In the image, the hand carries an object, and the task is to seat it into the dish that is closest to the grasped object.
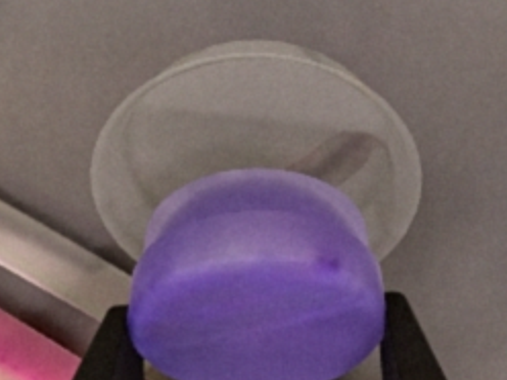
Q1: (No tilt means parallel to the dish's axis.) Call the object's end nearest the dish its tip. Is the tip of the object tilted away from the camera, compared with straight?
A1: No

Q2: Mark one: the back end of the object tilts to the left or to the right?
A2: right

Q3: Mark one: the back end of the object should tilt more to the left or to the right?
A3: left

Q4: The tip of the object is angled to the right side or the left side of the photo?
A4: It is angled to the left side.
